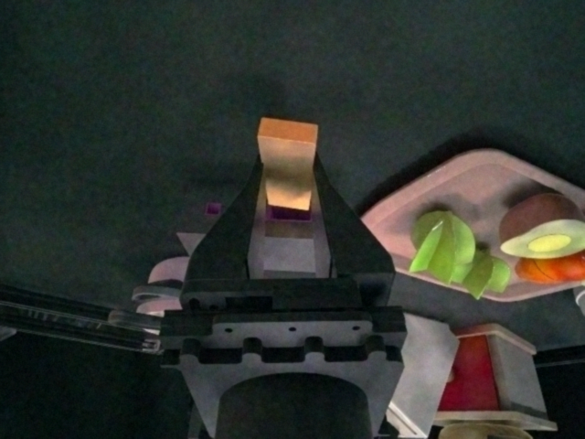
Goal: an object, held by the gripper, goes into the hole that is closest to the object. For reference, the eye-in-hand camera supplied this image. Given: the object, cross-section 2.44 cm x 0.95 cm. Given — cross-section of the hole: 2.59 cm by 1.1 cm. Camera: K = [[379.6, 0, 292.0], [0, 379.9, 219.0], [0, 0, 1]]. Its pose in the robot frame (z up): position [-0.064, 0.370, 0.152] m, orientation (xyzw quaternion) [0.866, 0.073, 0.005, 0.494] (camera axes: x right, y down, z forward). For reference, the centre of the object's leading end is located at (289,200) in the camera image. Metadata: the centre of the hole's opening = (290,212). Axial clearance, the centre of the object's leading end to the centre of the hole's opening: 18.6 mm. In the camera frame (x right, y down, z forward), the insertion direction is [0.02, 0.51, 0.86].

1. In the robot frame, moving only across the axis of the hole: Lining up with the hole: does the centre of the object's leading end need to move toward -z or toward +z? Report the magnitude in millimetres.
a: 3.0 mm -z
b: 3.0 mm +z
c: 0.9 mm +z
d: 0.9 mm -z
a
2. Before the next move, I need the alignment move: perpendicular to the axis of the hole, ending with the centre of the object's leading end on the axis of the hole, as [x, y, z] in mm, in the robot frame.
[0.0, 0.0, -3.0]
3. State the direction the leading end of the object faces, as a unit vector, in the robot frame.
[0.12, -0.97, -0.19]
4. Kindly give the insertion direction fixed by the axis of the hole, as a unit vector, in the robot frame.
[0.15, -0.99, 0.00]
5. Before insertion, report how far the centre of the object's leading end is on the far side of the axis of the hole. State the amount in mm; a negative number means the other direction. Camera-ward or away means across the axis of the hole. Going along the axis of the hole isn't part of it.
-3.0
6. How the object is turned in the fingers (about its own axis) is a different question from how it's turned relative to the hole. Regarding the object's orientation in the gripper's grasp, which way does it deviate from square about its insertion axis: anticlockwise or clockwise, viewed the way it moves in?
Clockwise
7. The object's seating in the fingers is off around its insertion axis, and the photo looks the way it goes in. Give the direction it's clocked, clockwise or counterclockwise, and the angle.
clockwise, 10°
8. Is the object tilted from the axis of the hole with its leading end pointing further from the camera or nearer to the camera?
further
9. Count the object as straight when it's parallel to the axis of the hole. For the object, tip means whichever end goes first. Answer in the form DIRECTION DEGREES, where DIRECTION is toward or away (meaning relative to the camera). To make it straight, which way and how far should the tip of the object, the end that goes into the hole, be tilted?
toward 11
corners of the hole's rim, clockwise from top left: (271,204), (310,206), (310,220), (270,218)
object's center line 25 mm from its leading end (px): (289,182)
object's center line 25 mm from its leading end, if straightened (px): (288,175)
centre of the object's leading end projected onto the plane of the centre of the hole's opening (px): (290,216)
